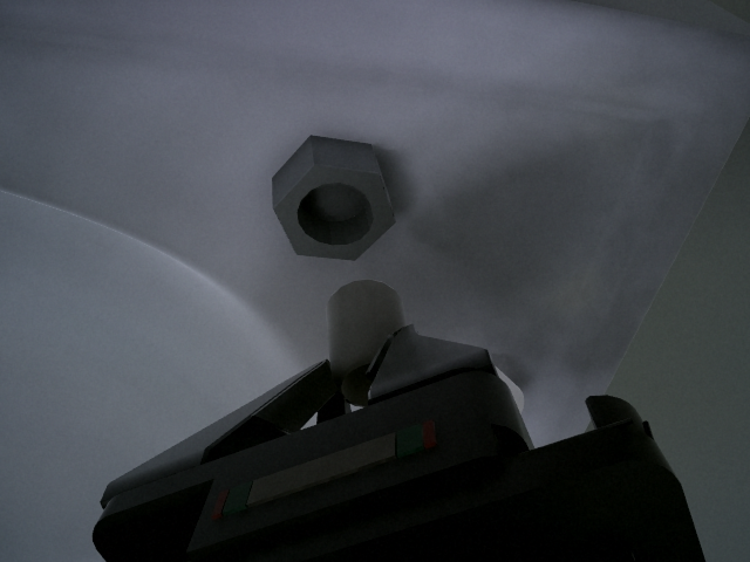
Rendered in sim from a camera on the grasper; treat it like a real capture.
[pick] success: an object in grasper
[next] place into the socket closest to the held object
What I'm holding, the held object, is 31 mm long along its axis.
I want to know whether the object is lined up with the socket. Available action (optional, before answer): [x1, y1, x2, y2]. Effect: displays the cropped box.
[260, 130, 510, 380]
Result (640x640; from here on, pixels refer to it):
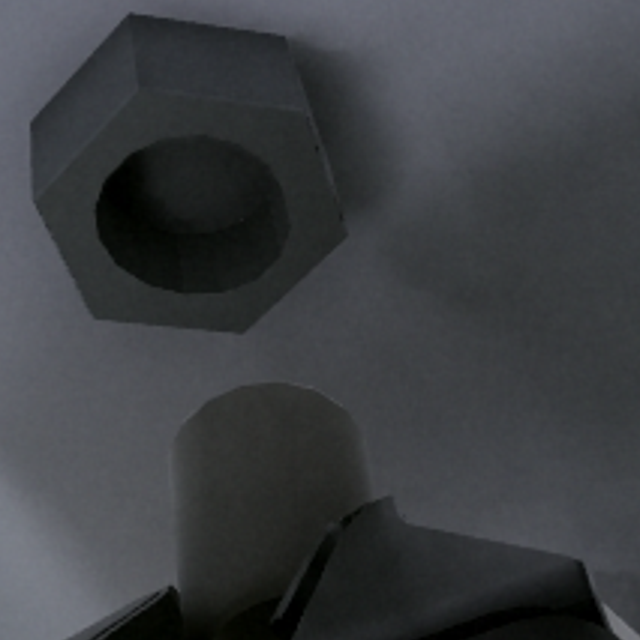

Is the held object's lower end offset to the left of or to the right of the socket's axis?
Right

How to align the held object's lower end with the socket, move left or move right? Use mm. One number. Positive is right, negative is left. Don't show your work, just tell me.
-4.3

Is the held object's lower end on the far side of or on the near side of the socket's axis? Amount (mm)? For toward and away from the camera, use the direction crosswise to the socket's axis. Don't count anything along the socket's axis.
Far side, 13.8 mm

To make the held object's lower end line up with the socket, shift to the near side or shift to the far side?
Near side
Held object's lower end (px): [268, 449]
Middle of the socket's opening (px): [194, 220]
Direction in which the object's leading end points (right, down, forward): [-0.13, -0.65, 0.74]
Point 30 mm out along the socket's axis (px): [217, 367]
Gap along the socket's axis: 30.3 mm
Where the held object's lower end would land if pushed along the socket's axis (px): [241, 298]
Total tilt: 1 degree
